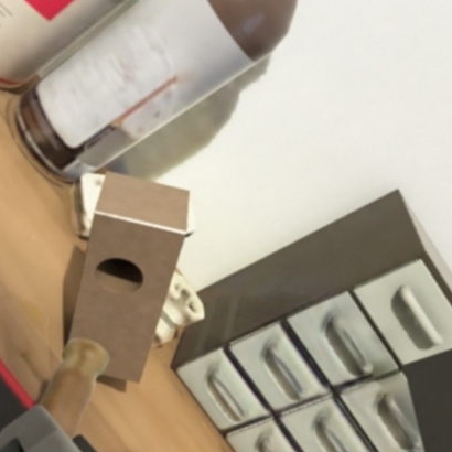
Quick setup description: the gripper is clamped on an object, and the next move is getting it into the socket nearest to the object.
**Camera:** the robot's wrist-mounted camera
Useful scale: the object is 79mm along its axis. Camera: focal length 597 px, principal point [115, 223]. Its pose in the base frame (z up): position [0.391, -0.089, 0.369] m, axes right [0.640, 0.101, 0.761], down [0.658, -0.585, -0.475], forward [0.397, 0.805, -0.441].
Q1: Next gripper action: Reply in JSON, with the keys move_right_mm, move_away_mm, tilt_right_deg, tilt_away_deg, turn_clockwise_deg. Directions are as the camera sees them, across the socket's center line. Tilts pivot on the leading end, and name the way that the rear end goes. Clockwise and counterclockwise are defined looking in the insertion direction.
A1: {"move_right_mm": 5.0, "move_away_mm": 7.2, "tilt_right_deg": 8, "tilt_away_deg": -4, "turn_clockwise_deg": 0}

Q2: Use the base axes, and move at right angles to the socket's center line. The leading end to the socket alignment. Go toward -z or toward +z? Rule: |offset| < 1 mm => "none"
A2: -z

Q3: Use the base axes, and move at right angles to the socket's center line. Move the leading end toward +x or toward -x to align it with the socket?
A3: +x

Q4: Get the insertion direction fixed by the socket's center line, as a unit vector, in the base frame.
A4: [0.05, 1.00, 0.00]

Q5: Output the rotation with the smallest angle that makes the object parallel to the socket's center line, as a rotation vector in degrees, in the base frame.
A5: [-8, 0, 3]

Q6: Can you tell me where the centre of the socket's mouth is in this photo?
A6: [118, 276]

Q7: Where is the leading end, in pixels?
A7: [88, 350]

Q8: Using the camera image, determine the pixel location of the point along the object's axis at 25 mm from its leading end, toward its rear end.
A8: [62, 410]

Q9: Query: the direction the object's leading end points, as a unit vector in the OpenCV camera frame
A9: [0.28, -0.57, 0.77]

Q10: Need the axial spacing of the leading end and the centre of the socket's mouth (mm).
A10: 50.9 mm

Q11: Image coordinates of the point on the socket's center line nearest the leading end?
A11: [99, 368]

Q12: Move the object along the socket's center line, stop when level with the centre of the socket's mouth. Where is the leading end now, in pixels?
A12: [110, 260]
